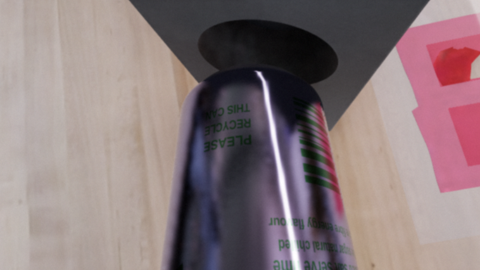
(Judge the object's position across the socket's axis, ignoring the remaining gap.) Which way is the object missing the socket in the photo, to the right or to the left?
It's missing it to the left.
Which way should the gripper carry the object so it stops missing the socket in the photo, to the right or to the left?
It should carry it to the right.
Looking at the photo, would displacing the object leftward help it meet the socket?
No
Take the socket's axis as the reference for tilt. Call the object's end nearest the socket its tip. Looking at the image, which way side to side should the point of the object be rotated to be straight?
Right
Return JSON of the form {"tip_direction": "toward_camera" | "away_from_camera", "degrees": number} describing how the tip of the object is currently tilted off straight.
{"tip_direction": "away_from_camera", "degrees": 23}
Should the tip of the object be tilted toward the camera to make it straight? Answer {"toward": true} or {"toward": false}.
{"toward": true}
